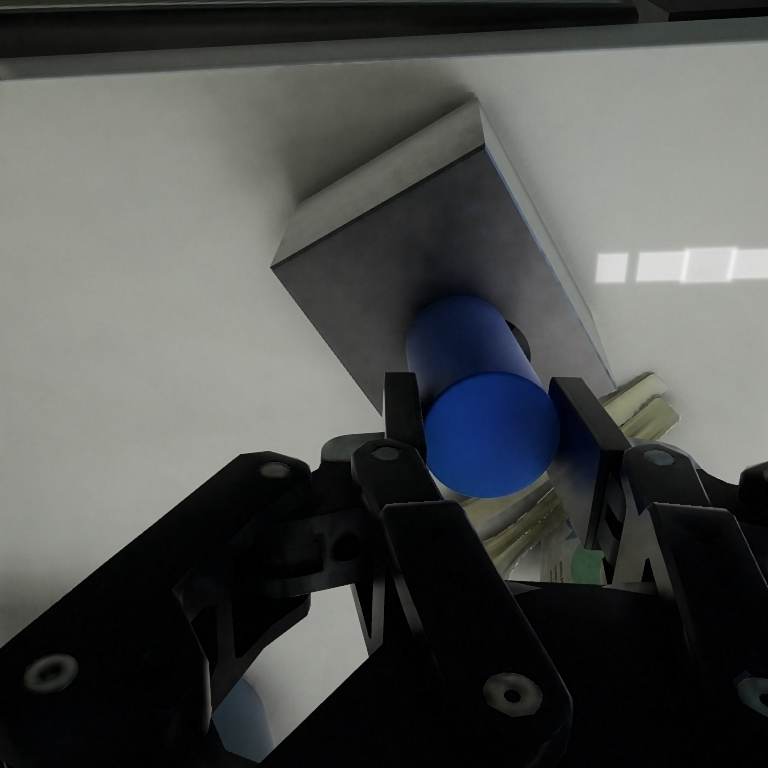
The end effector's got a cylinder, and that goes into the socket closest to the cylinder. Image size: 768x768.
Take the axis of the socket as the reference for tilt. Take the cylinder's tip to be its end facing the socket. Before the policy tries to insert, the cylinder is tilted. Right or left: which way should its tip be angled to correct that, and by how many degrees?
Right, 6 degrees

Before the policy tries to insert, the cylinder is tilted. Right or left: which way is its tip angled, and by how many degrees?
Left, 6 degrees

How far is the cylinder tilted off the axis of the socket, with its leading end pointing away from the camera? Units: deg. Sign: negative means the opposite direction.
+11

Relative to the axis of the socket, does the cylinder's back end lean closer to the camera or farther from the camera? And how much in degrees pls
closer, 11°

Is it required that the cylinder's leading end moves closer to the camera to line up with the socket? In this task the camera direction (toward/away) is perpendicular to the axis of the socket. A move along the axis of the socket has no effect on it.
no

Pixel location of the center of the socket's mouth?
[477, 360]

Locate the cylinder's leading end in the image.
[458, 346]

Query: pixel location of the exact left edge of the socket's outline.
[425, 363]

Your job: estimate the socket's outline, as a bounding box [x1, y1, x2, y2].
[425, 314, 530, 403]

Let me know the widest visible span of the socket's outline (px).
106 px

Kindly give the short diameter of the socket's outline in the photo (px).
88 px

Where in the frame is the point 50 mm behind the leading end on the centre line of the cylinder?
[483, 420]

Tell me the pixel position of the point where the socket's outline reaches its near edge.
[475, 314]

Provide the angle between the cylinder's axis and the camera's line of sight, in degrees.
20°

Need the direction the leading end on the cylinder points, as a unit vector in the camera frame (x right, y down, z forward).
[-0.02, -0.38, 0.93]

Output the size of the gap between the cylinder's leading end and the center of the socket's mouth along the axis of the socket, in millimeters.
3.1 mm

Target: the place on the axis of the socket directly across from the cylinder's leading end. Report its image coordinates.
[478, 365]

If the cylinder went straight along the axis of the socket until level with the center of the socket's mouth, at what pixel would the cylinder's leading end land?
[457, 340]
